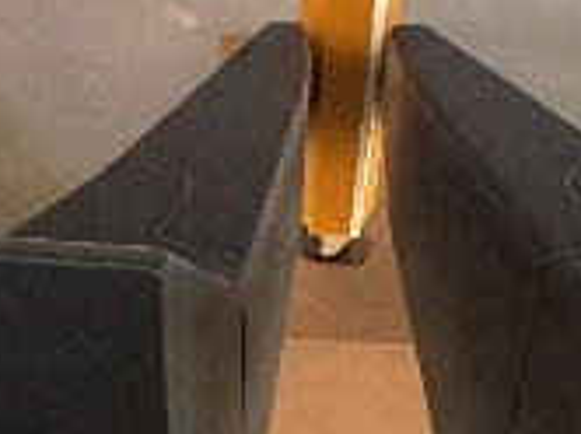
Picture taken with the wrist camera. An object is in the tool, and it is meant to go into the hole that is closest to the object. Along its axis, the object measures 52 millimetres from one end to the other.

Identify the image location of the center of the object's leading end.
(327, 256)

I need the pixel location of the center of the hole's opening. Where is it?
(335, 244)

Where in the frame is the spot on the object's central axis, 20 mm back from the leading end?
(336, 152)

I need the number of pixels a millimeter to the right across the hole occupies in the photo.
7.1

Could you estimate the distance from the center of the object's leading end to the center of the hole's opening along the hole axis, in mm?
7

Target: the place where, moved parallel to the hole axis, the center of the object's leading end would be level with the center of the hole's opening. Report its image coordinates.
(322, 296)

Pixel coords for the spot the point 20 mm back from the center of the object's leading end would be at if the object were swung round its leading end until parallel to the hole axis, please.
(343, 124)

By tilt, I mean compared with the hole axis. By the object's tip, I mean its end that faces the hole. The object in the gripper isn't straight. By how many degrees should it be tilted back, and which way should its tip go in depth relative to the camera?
16°, tip toward the camera

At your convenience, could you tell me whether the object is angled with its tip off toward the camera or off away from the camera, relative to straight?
Away

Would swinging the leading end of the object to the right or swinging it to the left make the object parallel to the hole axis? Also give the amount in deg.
1 deg left

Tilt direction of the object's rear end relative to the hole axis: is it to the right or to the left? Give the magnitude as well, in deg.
1 deg left

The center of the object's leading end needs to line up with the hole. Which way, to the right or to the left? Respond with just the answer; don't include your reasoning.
Right

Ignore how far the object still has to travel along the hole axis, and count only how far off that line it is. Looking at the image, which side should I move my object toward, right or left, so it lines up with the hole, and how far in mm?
Right, 1 mm

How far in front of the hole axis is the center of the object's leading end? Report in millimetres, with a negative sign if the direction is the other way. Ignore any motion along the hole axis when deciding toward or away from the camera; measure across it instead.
+12
